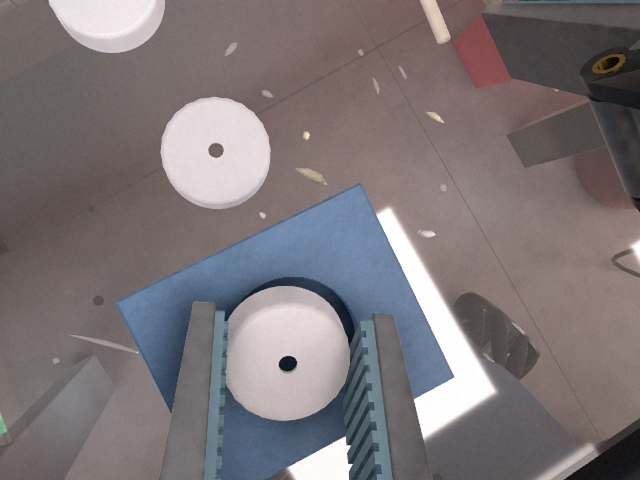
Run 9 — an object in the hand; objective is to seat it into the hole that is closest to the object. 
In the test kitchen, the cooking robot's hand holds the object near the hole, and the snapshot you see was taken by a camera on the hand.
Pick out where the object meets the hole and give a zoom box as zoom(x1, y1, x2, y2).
zoom(140, 150, 470, 480)
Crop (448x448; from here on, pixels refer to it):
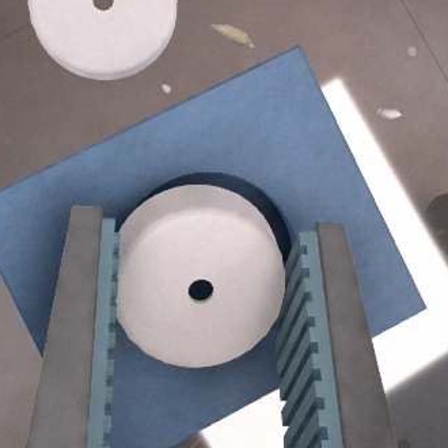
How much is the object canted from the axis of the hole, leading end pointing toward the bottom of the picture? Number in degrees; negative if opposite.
-14
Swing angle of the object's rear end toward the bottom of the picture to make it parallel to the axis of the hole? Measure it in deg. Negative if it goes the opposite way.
-14
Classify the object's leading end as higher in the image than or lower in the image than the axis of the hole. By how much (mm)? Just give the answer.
Higher, 1 mm
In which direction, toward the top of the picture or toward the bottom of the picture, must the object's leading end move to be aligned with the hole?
Down
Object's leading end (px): (195, 265)
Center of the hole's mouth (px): (207, 265)
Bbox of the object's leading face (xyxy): [110, 185, 277, 341]
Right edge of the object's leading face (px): (277, 262)
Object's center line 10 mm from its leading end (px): (200, 287)
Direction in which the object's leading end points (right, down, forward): [-0.14, -0.23, 0.96]
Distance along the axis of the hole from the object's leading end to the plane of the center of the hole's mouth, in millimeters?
Unclear when looking along the axis: roughly 0 to 16 mm. A side view would help.
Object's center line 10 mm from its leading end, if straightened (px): (199, 273)
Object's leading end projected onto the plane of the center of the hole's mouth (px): (192, 260)
